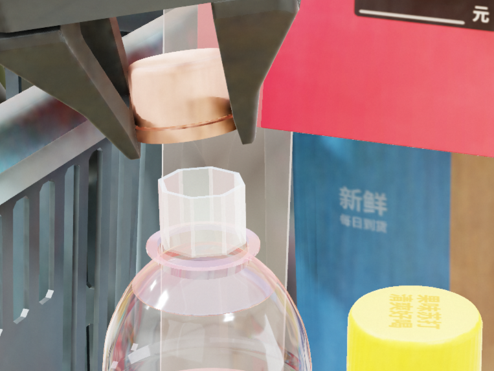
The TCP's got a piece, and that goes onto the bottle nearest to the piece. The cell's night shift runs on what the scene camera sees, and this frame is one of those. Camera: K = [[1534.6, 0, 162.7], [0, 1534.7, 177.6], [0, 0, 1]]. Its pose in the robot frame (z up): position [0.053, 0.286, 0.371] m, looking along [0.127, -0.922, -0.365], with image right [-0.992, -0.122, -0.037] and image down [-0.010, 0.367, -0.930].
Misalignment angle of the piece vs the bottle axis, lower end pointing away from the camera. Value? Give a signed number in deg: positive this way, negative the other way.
-9

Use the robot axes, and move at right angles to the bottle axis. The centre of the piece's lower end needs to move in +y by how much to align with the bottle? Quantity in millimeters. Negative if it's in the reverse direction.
6.4

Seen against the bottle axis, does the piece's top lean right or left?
left

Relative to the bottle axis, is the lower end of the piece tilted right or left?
right

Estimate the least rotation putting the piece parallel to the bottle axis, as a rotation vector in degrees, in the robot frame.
[-8, -8, 0]

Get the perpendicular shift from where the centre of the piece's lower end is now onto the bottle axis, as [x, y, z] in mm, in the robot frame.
[-3.5, 6.4, 0.0]

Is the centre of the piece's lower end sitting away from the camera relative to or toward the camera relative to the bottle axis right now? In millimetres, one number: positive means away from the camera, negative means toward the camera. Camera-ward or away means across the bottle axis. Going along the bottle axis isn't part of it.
6.8

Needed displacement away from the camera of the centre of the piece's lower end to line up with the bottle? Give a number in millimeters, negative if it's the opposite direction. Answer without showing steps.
-6.8

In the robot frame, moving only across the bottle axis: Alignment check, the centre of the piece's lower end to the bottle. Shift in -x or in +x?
-x
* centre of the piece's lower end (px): x=189, y=131
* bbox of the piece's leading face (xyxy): [136, 118, 243, 143]
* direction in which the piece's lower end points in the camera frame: [0.15, 0.97, 0.21]
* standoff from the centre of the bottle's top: 12.5 mm
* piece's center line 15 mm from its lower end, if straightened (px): x=188, y=78
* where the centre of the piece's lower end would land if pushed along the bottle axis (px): x=191, y=173
